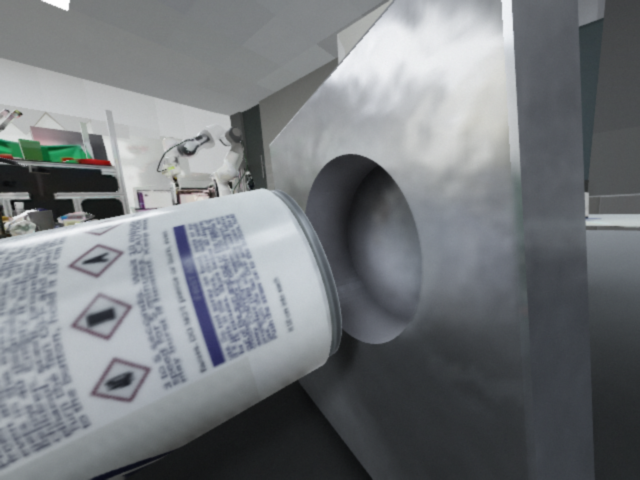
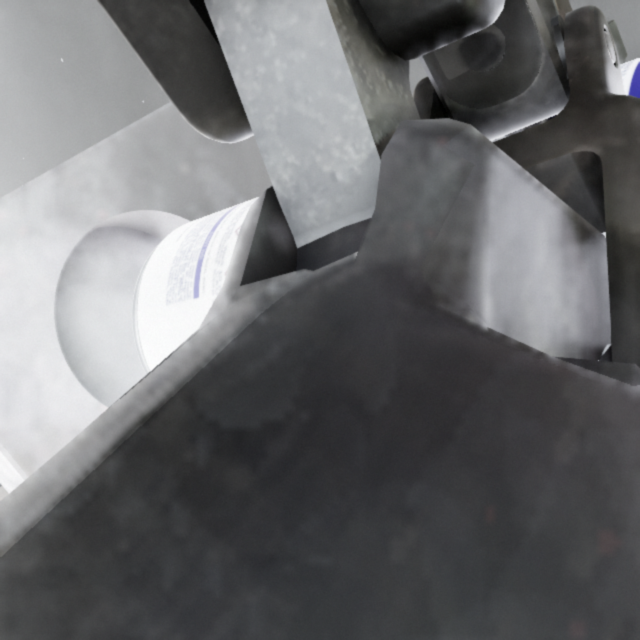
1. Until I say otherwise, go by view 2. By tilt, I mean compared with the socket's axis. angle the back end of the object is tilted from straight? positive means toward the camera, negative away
-9°
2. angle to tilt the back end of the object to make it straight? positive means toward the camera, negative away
+9°
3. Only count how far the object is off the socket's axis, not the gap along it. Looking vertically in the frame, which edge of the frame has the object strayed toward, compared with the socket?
The bottom edge
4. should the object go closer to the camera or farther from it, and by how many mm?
closer to the camera, 9.5 mm
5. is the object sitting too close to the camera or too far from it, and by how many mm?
too far from the camera, 9.5 mm
